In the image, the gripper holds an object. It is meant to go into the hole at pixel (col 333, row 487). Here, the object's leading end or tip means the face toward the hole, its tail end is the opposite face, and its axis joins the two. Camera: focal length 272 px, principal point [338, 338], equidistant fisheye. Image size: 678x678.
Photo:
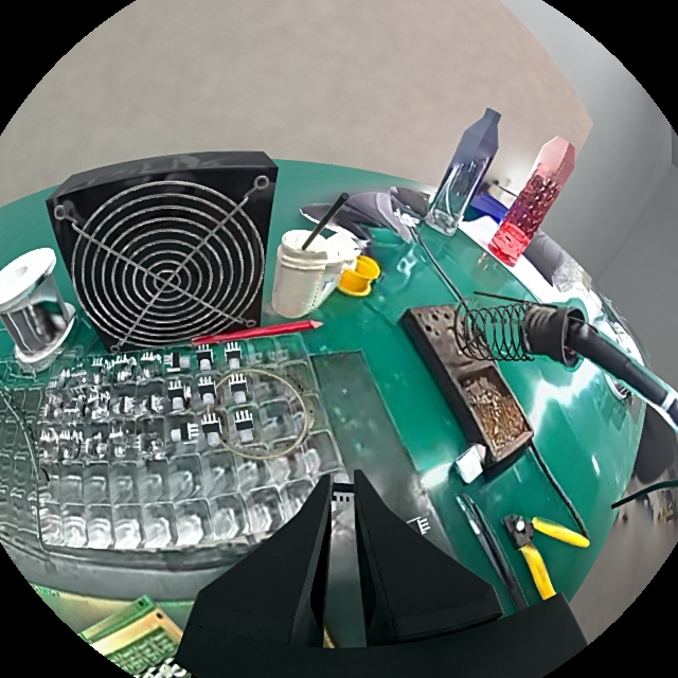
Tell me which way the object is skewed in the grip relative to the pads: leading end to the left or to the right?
left
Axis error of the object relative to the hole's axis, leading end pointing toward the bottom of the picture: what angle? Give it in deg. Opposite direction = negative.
+16
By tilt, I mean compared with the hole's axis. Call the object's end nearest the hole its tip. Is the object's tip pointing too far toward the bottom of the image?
Yes
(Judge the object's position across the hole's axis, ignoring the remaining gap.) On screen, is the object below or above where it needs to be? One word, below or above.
below
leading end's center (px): [339, 496]
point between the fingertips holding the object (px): [342, 483]
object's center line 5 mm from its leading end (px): [341, 492]
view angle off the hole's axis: 17°
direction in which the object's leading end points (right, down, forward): [-0.22, 0.82, 0.53]
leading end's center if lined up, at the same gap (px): [347, 478]
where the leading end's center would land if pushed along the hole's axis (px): [326, 502]
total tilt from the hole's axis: 16°
